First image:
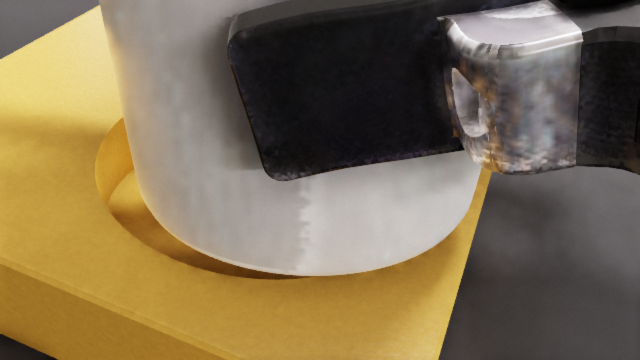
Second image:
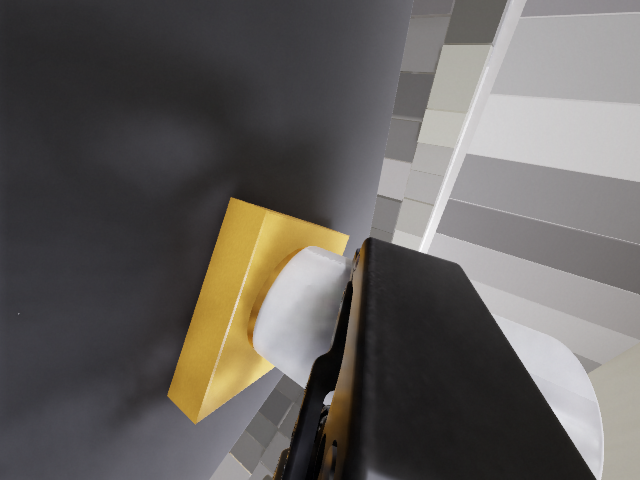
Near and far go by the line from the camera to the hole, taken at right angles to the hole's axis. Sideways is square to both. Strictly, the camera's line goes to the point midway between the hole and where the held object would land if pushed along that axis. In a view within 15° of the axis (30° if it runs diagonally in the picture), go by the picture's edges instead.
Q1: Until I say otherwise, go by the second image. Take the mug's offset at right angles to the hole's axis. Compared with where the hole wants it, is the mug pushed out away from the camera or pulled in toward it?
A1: Pulled in

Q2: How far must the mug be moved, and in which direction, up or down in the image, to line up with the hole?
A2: 0.9 mm down

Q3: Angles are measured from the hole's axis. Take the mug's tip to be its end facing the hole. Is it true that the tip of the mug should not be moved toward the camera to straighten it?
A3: Yes

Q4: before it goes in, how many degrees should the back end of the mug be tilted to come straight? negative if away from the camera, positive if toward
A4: +7°

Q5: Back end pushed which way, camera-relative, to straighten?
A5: Toward the camera.
